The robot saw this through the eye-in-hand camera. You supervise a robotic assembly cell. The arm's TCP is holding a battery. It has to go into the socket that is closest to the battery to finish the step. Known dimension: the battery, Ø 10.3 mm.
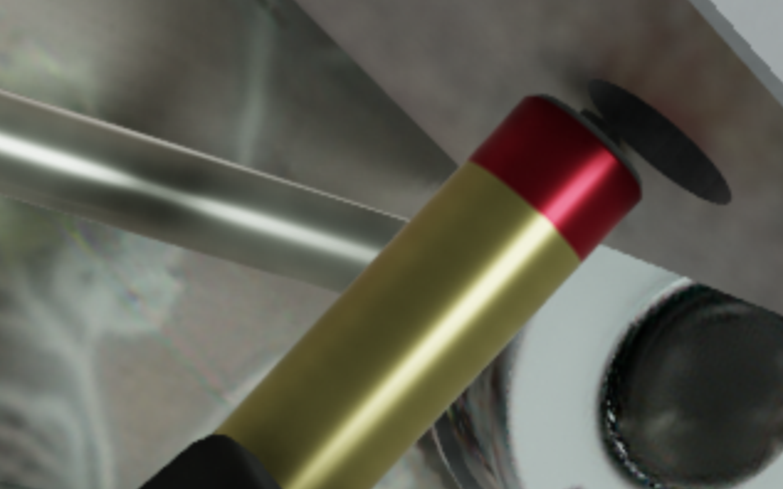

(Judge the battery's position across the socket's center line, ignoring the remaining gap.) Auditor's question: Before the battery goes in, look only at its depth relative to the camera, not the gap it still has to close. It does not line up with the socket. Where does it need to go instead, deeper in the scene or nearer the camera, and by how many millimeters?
Nearer the camera, 4 mm
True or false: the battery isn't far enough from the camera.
False
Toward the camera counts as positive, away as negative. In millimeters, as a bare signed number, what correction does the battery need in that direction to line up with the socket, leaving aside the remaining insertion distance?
4
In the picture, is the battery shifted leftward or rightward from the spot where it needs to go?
It's shifted leftward.
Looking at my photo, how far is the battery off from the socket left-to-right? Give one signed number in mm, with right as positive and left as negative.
-3 mm
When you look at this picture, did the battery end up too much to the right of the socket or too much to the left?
left
